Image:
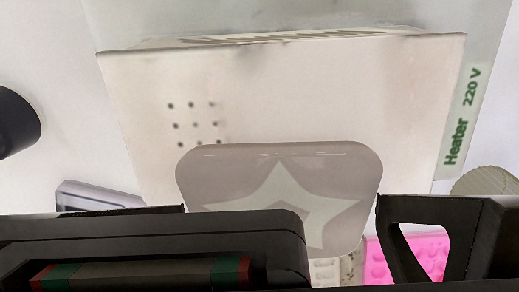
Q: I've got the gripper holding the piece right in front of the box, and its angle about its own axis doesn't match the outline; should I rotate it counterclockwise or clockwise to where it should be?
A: Rotate it 2° counterclockwise.
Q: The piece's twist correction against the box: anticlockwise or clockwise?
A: The twist correction is anticlockwise.
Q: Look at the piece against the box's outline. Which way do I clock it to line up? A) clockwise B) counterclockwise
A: B
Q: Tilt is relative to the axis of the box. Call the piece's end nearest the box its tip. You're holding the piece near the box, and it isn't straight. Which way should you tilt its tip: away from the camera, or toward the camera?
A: away
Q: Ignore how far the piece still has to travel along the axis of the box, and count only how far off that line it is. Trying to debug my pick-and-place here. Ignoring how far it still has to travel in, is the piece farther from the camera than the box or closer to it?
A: Farther
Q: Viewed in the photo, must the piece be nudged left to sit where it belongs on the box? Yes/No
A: No
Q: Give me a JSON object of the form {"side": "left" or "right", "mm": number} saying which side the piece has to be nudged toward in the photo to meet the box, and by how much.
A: {"side": "right", "mm": 4.2}
